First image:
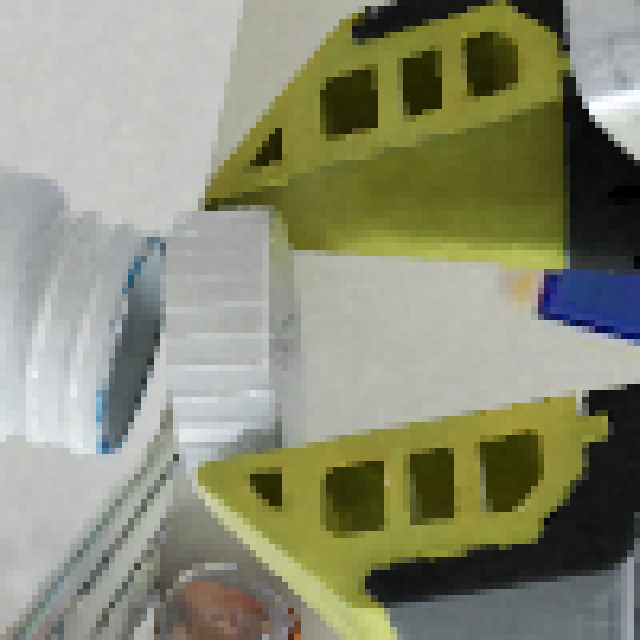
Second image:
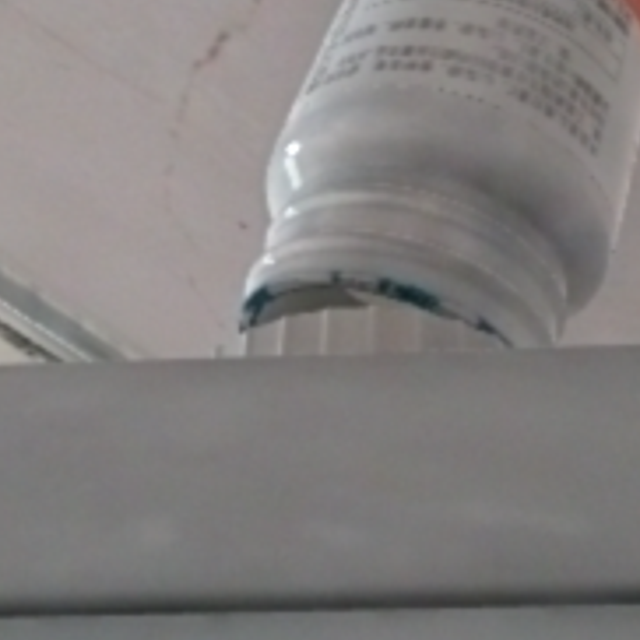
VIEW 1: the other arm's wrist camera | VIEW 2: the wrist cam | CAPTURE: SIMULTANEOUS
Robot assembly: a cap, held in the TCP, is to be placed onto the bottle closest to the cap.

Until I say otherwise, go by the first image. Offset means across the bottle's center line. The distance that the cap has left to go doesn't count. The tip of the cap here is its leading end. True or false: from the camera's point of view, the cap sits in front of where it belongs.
True
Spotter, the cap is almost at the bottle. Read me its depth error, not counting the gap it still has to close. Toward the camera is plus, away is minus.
+1.1 mm
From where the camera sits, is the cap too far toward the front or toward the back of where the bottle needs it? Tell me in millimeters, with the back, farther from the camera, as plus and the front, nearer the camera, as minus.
-1.1 mm
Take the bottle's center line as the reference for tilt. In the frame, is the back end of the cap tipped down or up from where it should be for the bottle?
up
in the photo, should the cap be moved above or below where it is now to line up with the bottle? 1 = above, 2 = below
2
